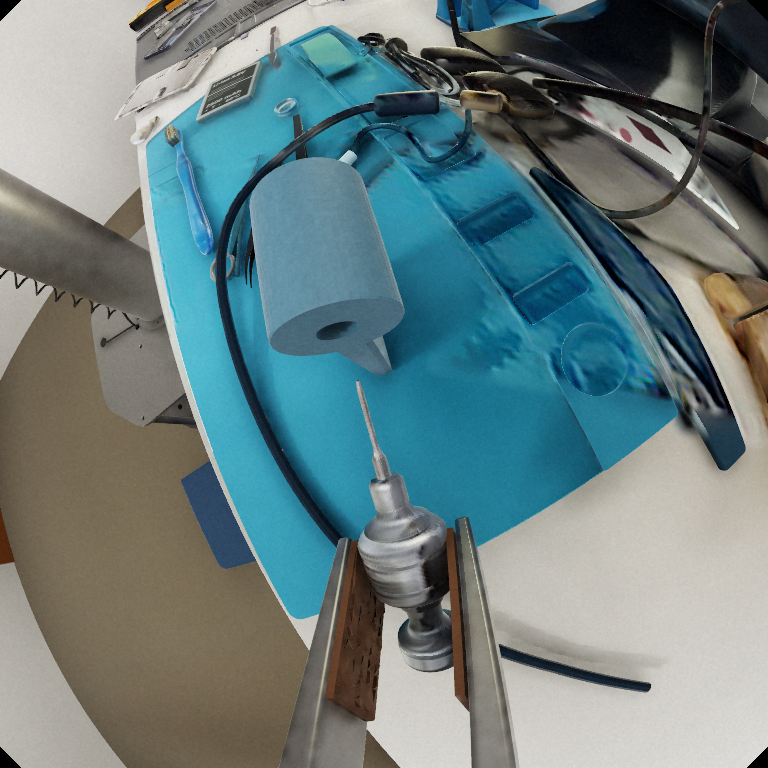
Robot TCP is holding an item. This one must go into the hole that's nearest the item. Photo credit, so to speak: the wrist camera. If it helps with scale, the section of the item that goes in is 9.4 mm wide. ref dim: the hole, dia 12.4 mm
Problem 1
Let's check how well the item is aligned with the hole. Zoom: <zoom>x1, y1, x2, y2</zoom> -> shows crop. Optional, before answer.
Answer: <zoom>200, 250, 480, 530</zoom>
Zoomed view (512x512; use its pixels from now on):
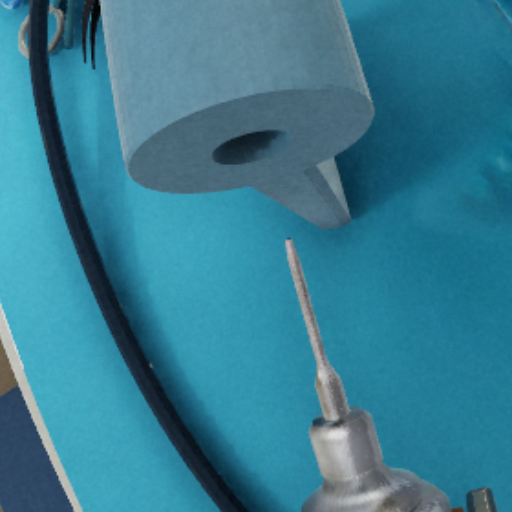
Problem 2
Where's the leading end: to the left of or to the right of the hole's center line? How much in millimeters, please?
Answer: 1.9 mm right
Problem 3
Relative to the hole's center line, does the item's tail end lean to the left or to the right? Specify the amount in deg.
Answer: 1° right
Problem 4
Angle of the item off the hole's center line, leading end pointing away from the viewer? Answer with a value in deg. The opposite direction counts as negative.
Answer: -14
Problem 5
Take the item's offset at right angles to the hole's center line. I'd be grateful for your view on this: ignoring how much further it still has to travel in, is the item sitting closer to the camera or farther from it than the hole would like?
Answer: closer
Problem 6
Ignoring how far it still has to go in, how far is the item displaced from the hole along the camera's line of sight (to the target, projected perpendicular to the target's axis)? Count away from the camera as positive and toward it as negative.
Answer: -3.7 mm
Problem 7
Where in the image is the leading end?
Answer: [287, 237]
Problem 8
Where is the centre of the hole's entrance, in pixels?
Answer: [252, 148]
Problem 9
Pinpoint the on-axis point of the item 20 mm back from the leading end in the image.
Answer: [325, 375]
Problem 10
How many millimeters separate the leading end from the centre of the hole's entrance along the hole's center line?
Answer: 15.3 mm
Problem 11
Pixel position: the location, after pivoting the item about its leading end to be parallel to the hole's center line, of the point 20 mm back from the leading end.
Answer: [325, 380]
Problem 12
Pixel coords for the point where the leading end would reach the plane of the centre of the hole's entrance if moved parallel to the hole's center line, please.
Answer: [262, 136]
